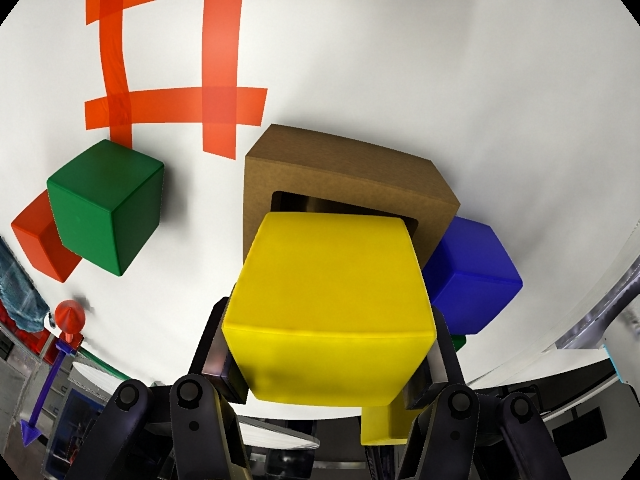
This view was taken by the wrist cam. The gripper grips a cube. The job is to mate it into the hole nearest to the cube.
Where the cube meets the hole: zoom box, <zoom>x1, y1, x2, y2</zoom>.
<zoom>220, 110, 530, 420</zoom>
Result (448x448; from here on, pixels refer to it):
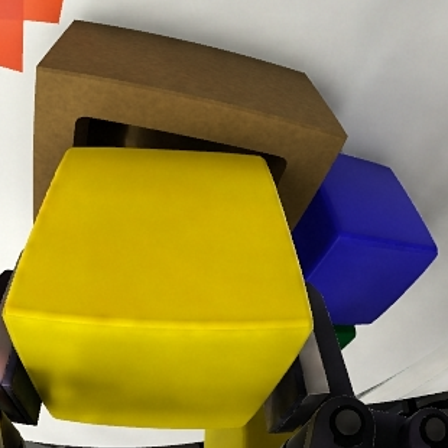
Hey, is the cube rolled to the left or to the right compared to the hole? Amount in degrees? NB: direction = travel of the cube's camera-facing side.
left, 10°
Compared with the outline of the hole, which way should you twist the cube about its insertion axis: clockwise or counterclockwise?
Twist it clockwise.
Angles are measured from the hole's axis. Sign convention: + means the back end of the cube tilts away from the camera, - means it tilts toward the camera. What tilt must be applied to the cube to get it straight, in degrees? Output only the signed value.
+3
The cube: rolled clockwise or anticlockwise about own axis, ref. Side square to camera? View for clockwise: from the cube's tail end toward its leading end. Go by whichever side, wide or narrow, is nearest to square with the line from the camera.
clockwise
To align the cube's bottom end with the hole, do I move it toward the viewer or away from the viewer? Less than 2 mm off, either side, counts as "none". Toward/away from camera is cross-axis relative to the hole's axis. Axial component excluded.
none
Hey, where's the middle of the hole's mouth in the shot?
(163, 215)
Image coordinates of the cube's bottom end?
(161, 223)
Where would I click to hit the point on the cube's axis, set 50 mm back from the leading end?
(159, 394)
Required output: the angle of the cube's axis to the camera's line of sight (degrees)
42°
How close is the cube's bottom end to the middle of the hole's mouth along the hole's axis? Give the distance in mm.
2.7 mm
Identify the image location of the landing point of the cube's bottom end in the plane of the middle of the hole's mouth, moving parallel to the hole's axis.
(162, 216)
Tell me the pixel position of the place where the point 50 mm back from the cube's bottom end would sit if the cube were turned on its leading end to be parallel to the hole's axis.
(154, 399)
